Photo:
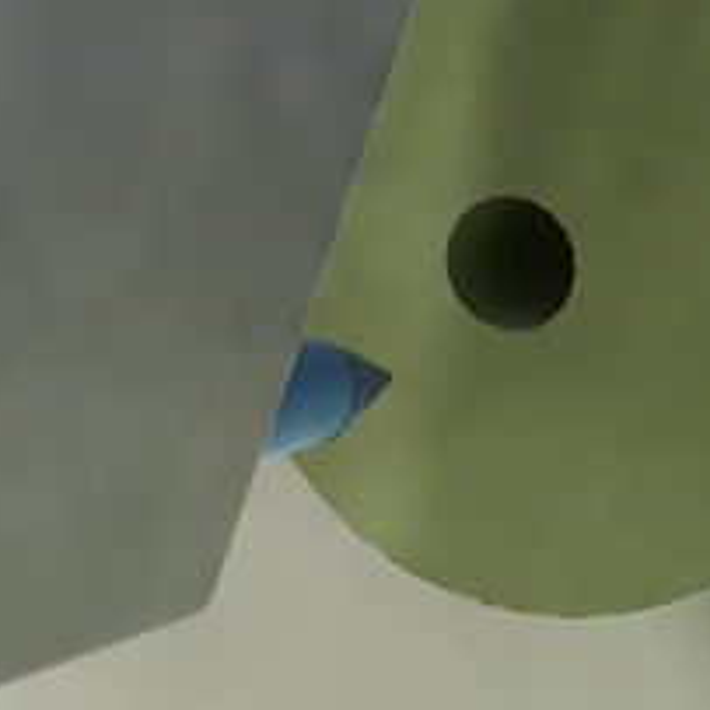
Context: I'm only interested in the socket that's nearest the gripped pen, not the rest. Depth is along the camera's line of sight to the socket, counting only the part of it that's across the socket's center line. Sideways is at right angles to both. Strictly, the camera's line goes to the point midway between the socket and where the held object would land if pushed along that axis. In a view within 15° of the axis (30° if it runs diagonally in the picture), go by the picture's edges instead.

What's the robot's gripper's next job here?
Swing the gripped pen's back end 5° down in the image, pivoting on its leading end. Move the gripped pen 4.5 mm up in the image and 7.3 mm towards the camera. Then guide it straight in.
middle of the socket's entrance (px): (508, 263)
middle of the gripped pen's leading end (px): (389, 377)
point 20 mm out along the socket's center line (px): (359, 301)
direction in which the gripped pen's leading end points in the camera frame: [0.49, 0.11, 0.86]
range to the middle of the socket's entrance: 8.5 cm
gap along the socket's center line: 6.8 mm
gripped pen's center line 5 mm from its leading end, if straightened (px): (350, 392)
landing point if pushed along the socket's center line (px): (437, 359)
